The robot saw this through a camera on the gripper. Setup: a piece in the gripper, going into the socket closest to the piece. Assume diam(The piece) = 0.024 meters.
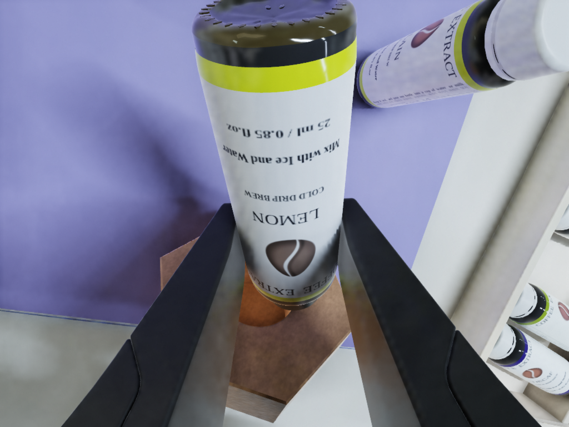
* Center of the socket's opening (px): (258, 289)
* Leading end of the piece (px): (294, 285)
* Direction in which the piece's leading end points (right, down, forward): [0.06, 0.70, 0.71]
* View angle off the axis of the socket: 32°
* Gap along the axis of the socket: 13.3 mm
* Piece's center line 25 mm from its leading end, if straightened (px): (318, 227)
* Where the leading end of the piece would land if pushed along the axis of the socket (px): (284, 307)
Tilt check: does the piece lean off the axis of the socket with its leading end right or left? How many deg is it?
Right, 15°
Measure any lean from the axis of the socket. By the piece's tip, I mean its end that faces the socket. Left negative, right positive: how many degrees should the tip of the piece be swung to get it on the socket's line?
-15°
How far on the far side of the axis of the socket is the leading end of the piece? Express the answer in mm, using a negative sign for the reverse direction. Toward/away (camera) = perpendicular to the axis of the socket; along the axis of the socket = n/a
-2.9
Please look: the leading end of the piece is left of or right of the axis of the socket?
Right
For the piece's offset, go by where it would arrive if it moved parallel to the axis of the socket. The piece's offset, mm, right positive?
9.9 mm
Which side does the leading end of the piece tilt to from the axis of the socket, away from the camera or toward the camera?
Away
